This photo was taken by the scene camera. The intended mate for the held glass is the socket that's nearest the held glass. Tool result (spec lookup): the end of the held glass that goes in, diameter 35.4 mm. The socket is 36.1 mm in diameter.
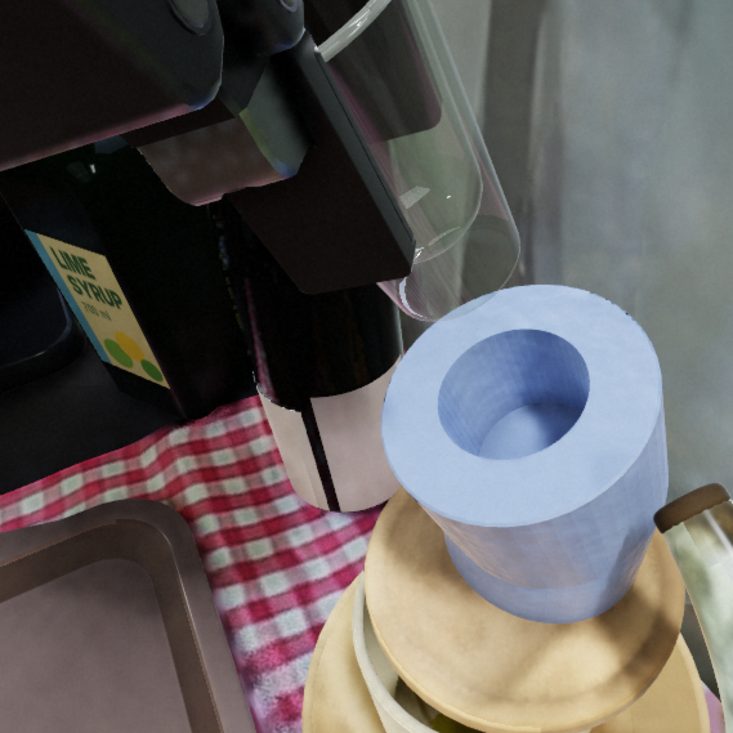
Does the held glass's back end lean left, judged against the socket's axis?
yes
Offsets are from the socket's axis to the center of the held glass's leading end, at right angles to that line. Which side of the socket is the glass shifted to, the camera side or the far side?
The far side, 18.7 mm.
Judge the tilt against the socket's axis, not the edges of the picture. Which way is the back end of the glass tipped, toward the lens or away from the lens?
Away from the lens
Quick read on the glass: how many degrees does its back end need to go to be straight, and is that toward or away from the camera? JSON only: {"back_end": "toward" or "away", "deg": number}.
{"back_end": "toward", "deg": 3}
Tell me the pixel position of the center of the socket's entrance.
(510, 390)
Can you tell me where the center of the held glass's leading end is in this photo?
(459, 271)
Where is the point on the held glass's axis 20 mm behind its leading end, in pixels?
(414, 201)
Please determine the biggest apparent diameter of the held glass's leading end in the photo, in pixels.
137
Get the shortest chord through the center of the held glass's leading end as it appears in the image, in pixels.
83
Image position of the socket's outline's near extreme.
(538, 452)
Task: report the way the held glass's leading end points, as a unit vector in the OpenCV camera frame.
[0.44, 0.51, 0.73]
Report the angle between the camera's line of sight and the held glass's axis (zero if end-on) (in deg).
53
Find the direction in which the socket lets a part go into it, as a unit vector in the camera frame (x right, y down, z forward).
[0.32, 0.53, 0.79]
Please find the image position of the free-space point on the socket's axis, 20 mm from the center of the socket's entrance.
(487, 336)
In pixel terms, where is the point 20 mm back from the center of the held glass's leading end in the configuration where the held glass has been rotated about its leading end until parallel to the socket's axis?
(426, 198)
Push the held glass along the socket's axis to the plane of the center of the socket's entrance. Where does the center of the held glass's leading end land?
(487, 335)
